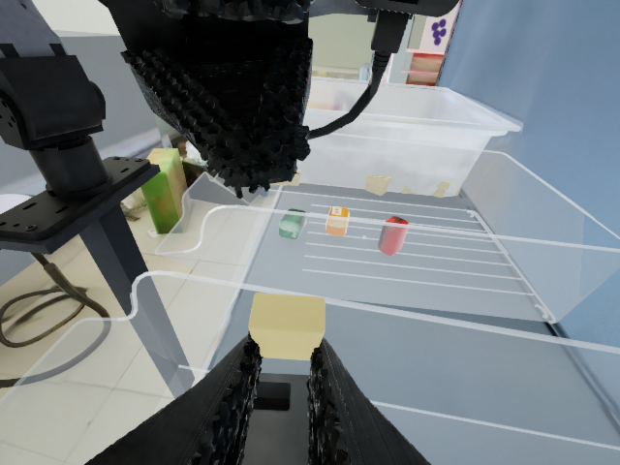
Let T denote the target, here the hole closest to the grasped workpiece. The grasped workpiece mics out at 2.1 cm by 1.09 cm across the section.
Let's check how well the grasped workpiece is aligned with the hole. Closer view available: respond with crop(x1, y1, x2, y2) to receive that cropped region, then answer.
crop(150, 175, 440, 465)
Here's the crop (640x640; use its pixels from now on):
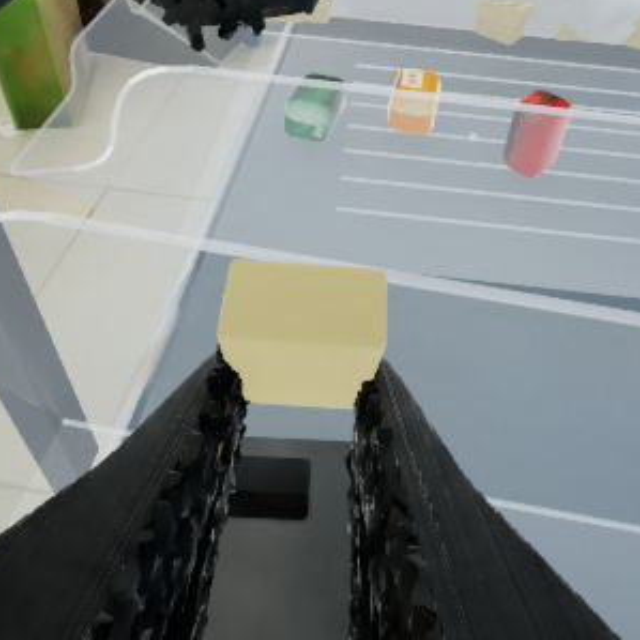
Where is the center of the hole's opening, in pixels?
(258, 486)
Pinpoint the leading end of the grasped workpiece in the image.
(302, 372)
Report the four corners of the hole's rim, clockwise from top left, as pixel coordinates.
(213, 454), (311, 458), (307, 520), (201, 515)
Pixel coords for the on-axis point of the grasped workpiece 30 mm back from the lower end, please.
(304, 306)
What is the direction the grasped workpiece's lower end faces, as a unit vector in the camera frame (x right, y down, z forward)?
[-0.07, 0.61, 0.79]
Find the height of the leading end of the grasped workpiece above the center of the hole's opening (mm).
53 mm
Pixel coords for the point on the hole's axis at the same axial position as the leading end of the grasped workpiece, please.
(245, 352)
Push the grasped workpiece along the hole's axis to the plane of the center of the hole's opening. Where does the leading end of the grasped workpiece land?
(302, 504)
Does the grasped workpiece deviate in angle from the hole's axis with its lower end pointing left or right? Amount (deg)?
right, 1°
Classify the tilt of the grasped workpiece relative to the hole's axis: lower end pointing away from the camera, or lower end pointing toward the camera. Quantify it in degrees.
away, 15°
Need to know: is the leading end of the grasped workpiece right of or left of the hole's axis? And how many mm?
right, 10 mm
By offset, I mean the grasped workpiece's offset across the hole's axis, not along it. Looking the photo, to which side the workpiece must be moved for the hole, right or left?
Left
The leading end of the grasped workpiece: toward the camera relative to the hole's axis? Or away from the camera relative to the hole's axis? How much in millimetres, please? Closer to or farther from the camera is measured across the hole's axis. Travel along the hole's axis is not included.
toward, 5 mm
